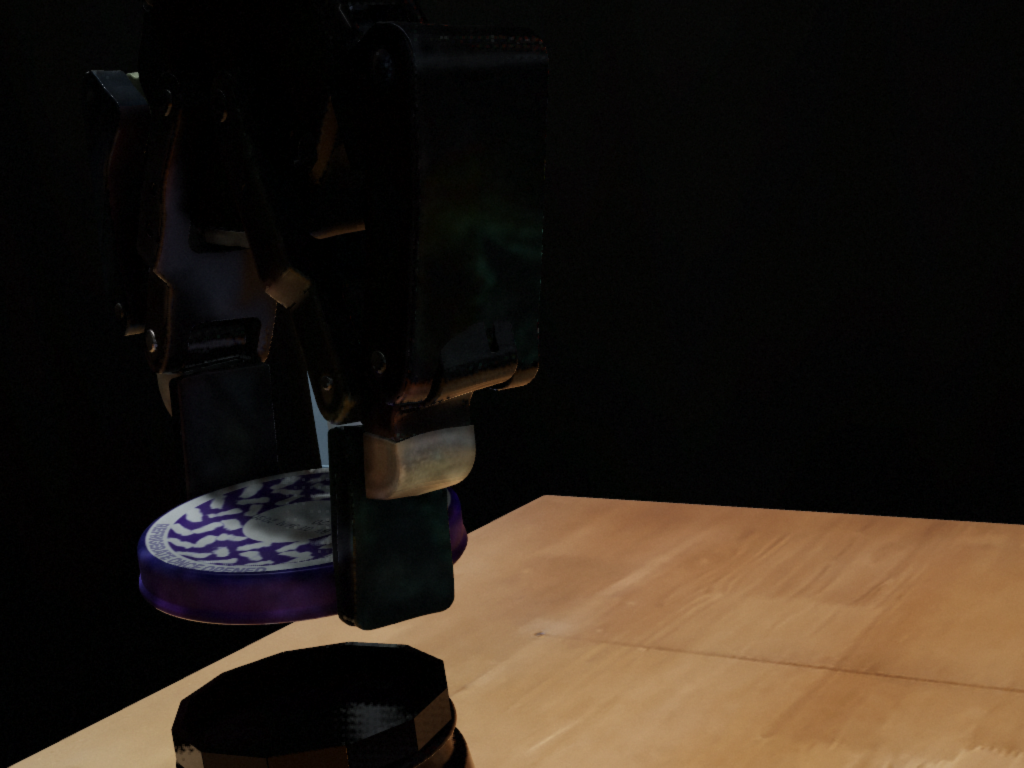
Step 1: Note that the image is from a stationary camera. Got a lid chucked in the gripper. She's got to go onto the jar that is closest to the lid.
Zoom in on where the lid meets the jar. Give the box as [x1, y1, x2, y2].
[80, 268, 580, 768]
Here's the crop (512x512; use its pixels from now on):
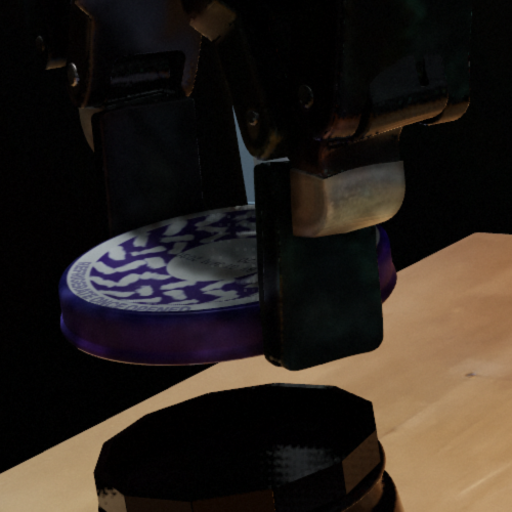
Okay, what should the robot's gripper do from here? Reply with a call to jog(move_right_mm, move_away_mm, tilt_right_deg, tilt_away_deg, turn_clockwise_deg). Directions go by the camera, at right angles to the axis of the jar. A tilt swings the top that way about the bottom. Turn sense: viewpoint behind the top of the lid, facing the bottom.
jog(-3.1, 11.1, -1, 4, 0)
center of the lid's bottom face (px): (231, 297)
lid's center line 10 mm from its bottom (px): (225, 250)
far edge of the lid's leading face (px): (223, 246)
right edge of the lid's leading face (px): (395, 271)
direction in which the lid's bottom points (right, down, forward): [0.09, 0.97, 0.23]
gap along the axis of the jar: 33.8 mm
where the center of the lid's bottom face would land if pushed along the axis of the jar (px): (255, 453)
